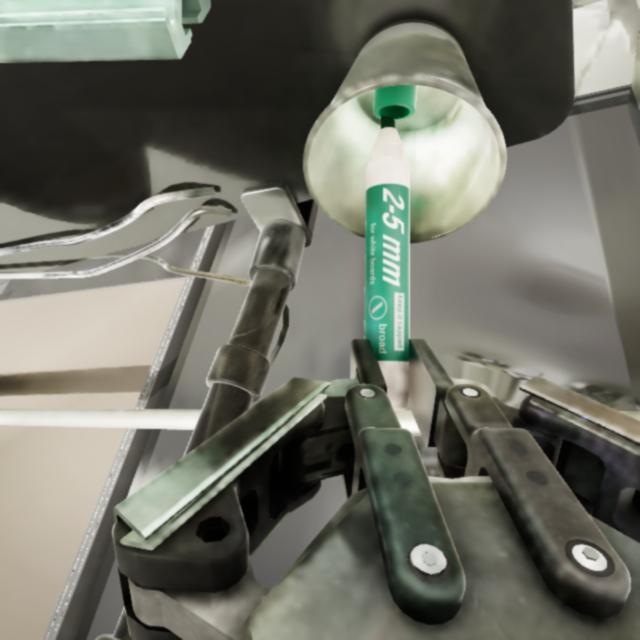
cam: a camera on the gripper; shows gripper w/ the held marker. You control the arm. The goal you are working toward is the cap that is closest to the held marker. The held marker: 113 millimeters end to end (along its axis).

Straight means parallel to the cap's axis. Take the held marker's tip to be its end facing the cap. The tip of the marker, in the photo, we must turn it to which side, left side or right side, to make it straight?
right

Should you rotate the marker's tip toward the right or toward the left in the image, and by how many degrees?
Toward the right, 2°

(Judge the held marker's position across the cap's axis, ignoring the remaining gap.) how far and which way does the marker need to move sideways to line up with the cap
2.9 mm right

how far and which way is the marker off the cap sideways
2.9 mm left

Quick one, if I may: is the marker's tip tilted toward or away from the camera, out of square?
Away

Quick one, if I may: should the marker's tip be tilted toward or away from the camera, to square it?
Toward

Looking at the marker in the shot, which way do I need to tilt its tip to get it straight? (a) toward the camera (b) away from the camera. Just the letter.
a
